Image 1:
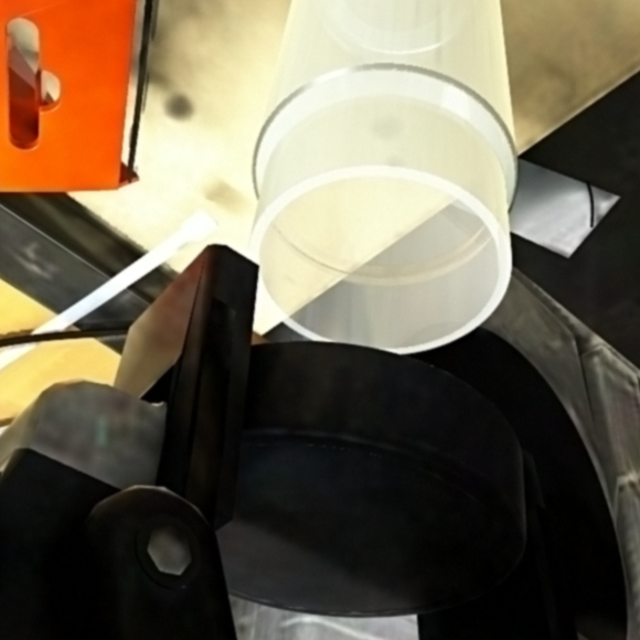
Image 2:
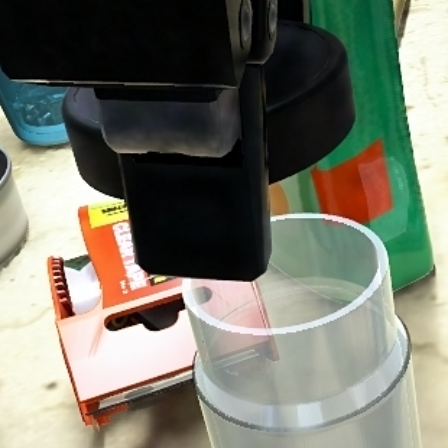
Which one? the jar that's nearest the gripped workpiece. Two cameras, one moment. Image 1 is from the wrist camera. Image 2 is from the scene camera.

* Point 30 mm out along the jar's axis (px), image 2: [257, 132]

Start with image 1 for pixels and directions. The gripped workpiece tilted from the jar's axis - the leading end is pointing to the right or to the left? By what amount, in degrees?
Right, 1 deg
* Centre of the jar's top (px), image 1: [377, 272]

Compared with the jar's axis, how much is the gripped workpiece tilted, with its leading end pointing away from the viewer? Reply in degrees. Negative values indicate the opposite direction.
0

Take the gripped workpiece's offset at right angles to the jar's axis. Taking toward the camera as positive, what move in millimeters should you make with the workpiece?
6.0 mm
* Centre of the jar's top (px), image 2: [283, 268]
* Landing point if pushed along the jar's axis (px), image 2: [246, 271]
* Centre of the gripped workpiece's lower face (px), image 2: [215, 133]
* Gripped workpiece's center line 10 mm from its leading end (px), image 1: [322, 527]
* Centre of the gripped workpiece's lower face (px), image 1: [330, 460]
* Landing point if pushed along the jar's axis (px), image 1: [347, 296]
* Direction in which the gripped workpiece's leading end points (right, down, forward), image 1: [0.10, -0.76, 0.64]
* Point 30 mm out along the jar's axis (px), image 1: [367, 434]

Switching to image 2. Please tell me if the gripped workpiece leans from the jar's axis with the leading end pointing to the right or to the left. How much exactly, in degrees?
0 deg
